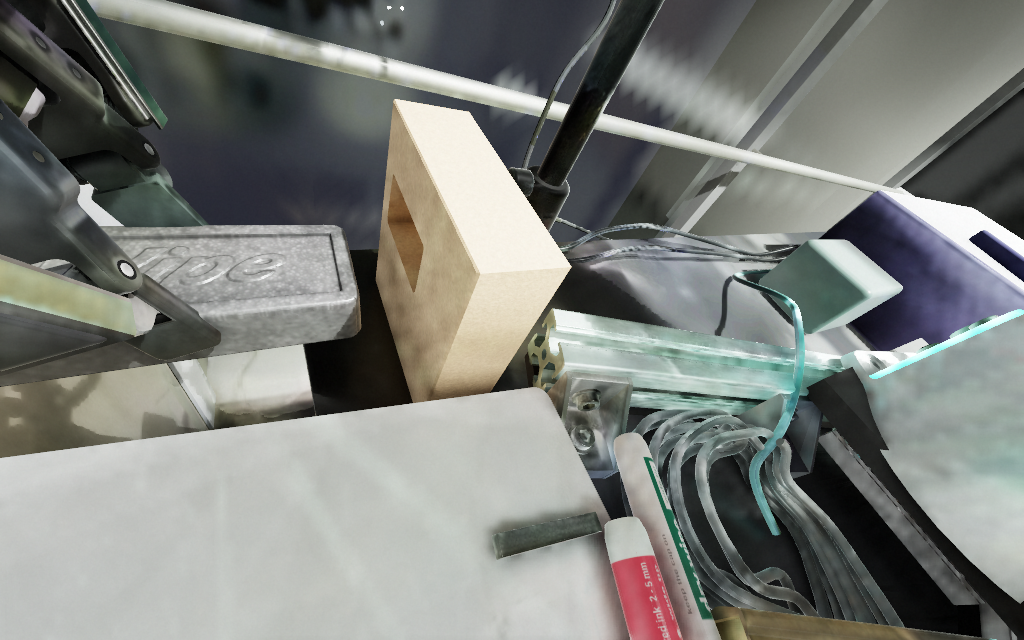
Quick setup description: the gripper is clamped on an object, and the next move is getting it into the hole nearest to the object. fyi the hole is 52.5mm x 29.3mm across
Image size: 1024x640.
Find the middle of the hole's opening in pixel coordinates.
[403, 232]

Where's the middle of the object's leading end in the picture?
[354, 279]

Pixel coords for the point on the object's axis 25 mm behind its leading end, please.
[296, 283]

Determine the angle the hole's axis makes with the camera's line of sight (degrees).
75 degrees

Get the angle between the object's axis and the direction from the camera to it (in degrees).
84 degrees

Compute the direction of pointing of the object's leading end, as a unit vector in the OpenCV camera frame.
[0.87, -0.13, 0.47]

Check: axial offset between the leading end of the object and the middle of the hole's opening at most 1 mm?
No

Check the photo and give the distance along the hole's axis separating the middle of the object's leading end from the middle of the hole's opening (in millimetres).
21 mm

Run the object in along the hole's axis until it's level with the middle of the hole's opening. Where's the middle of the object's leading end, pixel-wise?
[397, 276]

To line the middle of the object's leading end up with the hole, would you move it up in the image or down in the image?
Up

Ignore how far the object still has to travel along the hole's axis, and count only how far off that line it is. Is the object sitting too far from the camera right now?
Yes

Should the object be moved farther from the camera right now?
No

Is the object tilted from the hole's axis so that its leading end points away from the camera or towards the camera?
Towards

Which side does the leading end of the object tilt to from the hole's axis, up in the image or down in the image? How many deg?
0 degrees
